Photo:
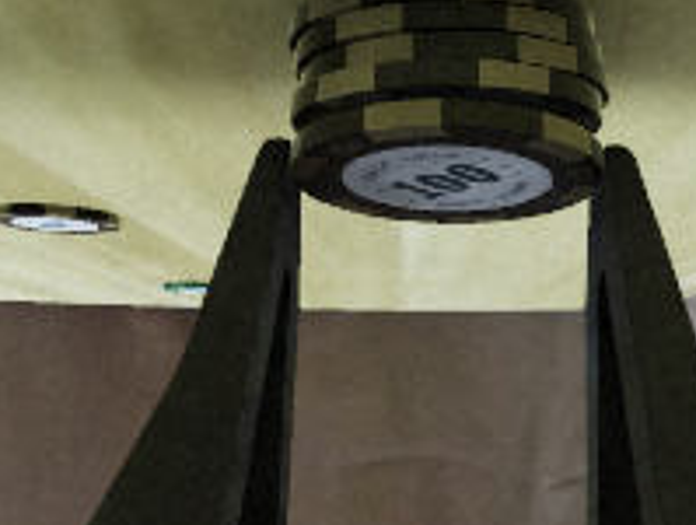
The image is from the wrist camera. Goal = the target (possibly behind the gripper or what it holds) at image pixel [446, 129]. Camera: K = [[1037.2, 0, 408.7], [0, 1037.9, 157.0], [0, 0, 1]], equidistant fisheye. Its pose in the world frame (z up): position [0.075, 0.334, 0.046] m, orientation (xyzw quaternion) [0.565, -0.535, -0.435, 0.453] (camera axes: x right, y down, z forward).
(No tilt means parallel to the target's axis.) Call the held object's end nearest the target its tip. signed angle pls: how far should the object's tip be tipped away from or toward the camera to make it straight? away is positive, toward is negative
-7°
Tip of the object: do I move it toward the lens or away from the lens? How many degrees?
Toward the lens, 7°
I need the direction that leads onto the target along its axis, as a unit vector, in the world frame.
[0.00, 0.00, -1.00]
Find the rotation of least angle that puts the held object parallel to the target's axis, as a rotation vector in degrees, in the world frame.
[2, -7, 0]
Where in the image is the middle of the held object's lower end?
[447, 157]
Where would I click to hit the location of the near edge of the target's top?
[446, 85]
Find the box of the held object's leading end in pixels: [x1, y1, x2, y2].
[290, 98, 604, 202]
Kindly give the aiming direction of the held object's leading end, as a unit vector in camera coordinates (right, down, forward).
[0.03, -0.94, 0.33]
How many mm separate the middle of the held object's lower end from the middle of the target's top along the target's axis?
3.7 mm
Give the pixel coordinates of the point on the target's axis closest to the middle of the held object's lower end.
[446, 157]
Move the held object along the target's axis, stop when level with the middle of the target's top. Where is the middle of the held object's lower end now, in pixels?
[447, 129]
